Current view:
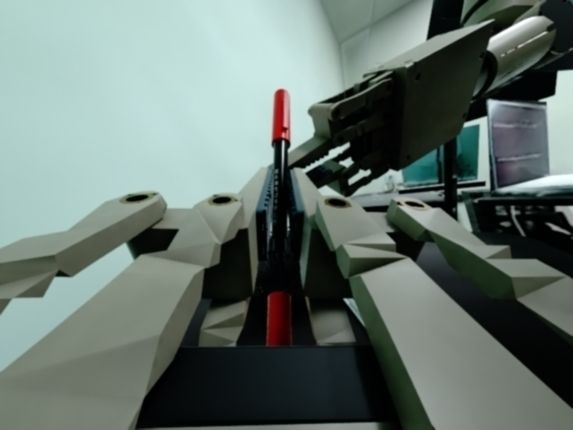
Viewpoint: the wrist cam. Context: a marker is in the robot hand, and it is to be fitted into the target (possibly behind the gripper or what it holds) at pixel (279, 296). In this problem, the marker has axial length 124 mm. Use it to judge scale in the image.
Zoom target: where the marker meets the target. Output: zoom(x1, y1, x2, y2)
zoom(210, 190, 330, 310)
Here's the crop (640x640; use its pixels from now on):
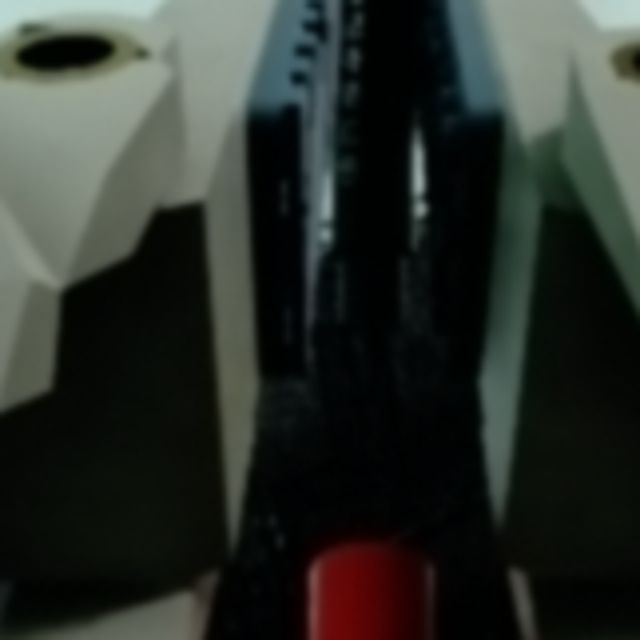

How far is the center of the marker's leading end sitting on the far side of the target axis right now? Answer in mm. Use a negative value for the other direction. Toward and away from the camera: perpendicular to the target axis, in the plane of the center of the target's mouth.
2.4

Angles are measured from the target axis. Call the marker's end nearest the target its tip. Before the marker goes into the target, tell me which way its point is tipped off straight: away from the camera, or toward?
Away

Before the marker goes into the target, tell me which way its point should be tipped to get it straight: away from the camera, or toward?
Toward

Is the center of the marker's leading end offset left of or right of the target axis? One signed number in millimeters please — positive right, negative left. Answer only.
-0.3
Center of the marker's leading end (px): (370, 372)
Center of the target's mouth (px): (372, 569)
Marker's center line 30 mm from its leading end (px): (374, 88)
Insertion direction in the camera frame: [0.02, 0.66, -0.75]
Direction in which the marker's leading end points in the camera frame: [0.00, 0.93, -0.36]
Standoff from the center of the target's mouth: 19.9 mm
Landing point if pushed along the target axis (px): (367, 583)
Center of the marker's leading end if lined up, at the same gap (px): (373, 357)
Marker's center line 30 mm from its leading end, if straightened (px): (372, 161)
